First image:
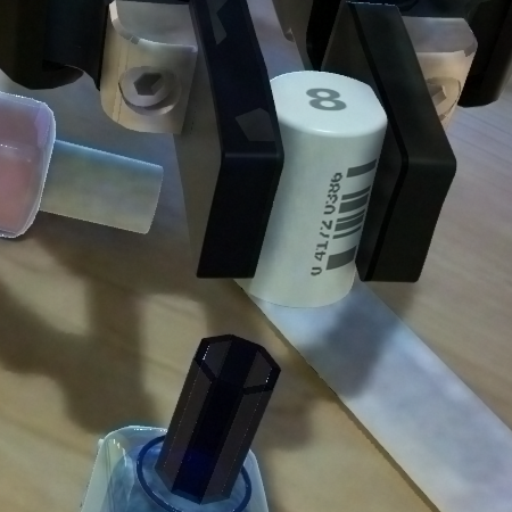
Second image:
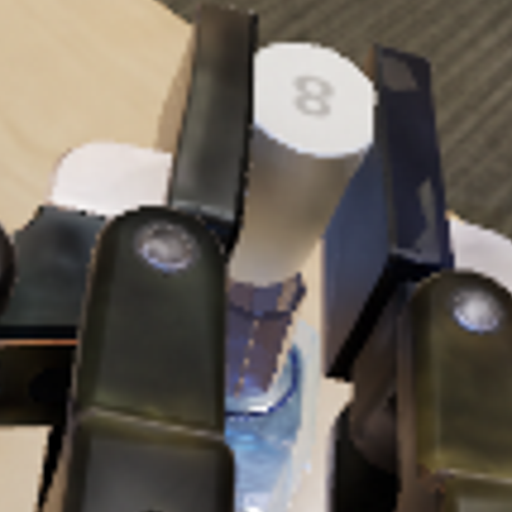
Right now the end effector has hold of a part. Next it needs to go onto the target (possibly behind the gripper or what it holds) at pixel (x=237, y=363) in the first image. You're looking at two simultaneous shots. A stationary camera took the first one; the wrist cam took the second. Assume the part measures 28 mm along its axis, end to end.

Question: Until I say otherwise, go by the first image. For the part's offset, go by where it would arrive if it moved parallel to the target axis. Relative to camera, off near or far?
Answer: Far
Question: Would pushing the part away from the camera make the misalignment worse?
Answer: Yes
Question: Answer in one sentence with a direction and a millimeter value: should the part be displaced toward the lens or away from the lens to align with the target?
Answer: It should be displaced 4 mm toward the lens.
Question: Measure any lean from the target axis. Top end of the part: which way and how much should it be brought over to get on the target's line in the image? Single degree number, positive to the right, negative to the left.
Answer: 8°
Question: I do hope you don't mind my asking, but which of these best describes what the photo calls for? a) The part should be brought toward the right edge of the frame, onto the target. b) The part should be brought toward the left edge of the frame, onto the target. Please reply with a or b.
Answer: b
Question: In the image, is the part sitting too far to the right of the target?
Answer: Yes
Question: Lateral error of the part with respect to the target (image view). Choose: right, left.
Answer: Right
